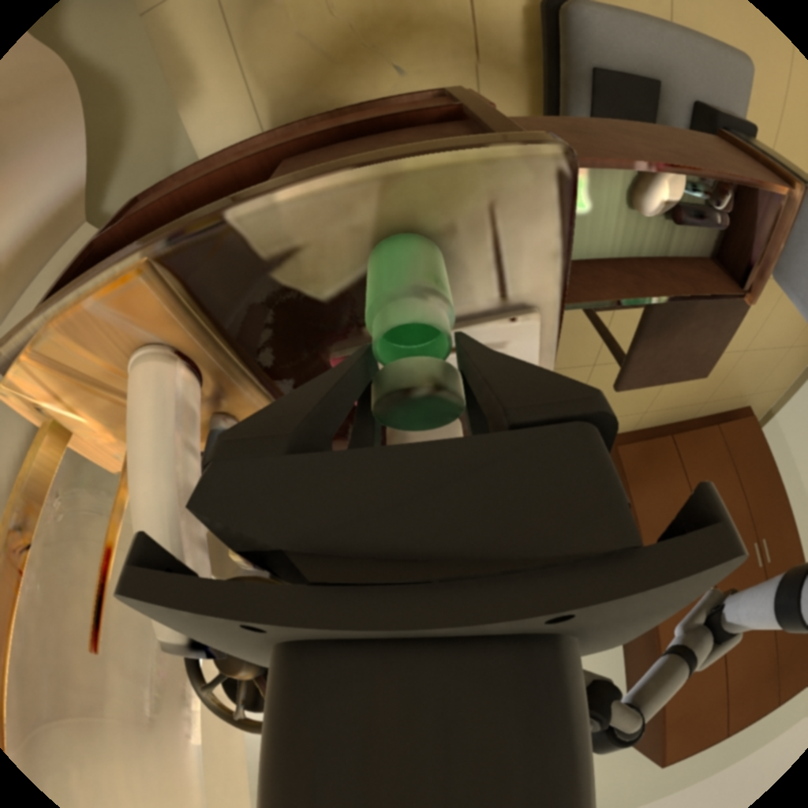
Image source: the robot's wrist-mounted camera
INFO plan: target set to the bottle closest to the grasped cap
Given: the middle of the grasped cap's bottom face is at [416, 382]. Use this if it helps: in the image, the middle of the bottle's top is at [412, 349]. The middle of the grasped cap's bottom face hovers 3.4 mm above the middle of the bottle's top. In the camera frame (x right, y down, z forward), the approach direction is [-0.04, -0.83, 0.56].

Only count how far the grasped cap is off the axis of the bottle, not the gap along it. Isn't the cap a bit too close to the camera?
No

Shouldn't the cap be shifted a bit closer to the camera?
Yes

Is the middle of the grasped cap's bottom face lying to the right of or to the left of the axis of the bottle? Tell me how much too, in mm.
1 mm right

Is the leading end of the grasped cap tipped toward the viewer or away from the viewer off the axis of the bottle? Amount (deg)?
4 degrees toward

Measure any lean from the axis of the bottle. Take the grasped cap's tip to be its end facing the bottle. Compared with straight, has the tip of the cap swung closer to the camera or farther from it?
closer
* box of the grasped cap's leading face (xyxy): [372, 355, 461, 404]
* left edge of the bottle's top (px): [372, 352]
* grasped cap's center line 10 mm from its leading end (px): [418, 409]
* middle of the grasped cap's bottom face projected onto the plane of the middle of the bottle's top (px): [416, 374]
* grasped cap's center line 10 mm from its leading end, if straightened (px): [418, 408]
